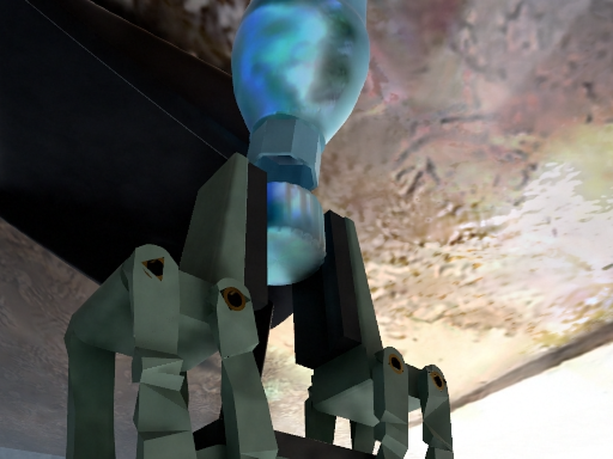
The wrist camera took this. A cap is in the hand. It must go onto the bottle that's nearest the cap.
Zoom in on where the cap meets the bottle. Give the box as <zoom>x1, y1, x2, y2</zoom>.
<zoom>150, 130, 360, 340</zoom>
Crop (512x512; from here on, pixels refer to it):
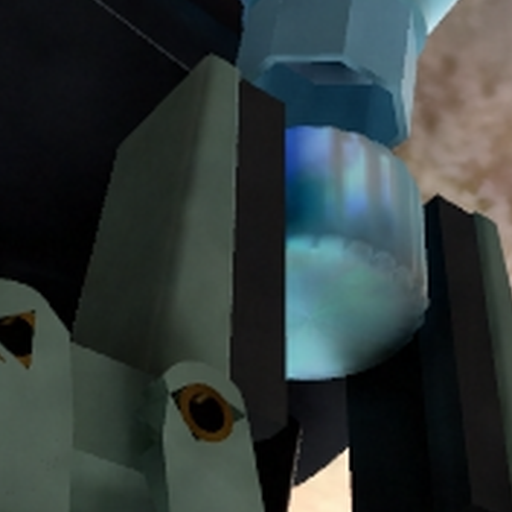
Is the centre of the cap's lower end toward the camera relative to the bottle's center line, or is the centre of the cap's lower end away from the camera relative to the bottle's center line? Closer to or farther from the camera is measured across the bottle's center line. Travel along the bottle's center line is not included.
Away
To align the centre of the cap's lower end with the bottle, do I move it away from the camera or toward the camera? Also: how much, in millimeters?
Toward, 4 mm
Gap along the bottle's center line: 13 mm
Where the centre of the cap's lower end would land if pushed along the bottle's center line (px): (320, 134)
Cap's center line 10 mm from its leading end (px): (309, 259)
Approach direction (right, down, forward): [0.10, -0.82, 0.57]
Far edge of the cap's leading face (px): (299, 275)
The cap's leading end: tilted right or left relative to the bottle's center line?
Left
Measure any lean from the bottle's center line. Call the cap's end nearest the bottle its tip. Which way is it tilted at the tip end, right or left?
left
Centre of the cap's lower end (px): (309, 205)
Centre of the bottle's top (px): (320, 114)
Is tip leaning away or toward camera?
away
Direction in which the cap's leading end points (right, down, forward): [-0.04, -0.76, 0.64]
